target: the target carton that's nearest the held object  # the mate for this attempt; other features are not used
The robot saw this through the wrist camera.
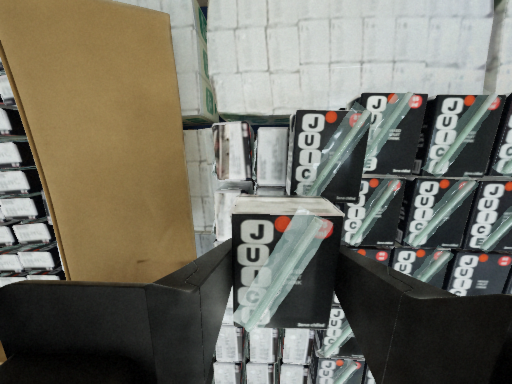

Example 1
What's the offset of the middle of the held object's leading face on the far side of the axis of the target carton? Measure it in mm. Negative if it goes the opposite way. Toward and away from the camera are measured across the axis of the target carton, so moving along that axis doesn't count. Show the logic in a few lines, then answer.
Leading end at (277, 241), target carton at (272, 215)
Gap along the axis ≈ 56.1 mm
Pushed straight on, it lands at (274, 212)
Its miss has a component of 3.2 px nearer to the camera
Scale that way ≈ 1.05 px/mm
Offset = 3.2 / 1.05 = 3.0 mm
Answer: -3.0
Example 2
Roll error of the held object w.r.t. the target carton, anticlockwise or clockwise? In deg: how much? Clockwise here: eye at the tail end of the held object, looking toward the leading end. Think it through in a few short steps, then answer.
Across its leading end, its midline runs from (239, 240) to (315, 242)
Matched to the target carton, that would run from (239, 239) to (315, 242)
So it's rolled about 1° anticlockwise
Answer: 1° anticlockwise
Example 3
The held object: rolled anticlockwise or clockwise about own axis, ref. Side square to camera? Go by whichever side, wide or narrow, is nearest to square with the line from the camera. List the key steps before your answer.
Across its leading end, its midline runs from (239, 240) to (315, 242)
Square to the camera, that would run from (240, 247) to (315, 235)
So it's rolled about 12° clockwise
Answer: Clockwise
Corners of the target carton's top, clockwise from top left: (255, 187), (291, 189), (287, 241), (254, 240)
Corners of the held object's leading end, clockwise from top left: (239, 193), (320, 194), (311, 283), (239, 282)
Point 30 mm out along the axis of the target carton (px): (273, 229)
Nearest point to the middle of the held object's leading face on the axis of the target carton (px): (274, 246)
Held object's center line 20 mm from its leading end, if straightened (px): (279, 259)
